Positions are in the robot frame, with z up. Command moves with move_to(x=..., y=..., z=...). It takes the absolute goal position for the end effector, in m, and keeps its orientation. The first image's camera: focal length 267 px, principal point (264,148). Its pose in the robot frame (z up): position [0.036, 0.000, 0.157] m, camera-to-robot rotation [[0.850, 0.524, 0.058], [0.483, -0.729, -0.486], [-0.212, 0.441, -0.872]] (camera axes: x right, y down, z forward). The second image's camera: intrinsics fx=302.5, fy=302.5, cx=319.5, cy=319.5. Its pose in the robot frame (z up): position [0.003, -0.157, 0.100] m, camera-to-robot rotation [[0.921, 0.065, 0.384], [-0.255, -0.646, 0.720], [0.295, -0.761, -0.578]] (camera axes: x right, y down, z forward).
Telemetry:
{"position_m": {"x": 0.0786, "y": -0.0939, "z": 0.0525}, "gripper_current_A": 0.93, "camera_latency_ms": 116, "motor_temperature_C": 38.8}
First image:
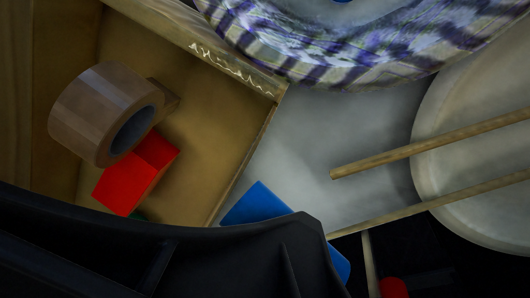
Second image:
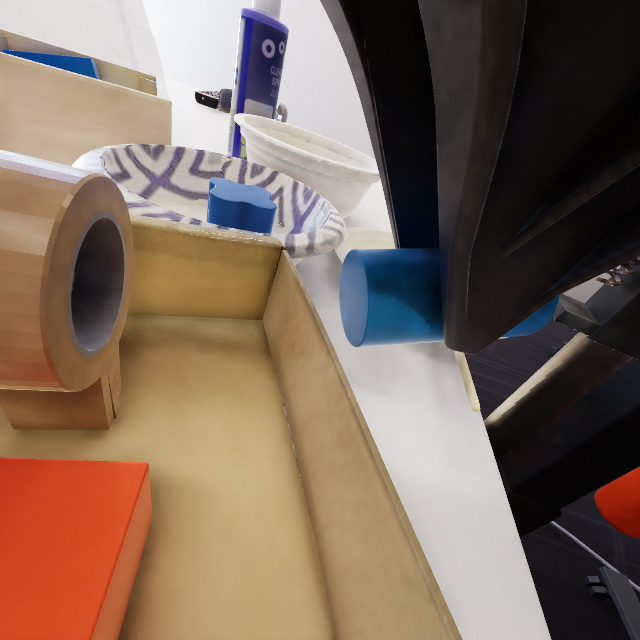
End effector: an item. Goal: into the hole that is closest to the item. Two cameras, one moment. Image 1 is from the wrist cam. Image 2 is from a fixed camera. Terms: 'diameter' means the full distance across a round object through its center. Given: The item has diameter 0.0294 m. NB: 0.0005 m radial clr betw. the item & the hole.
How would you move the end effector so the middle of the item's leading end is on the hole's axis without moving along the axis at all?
move_to(x=0.0782, y=-0.0988, z=0.0485)
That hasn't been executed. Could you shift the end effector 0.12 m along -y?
move_to(x=0.0786, y=-0.2139, z=0.0525)
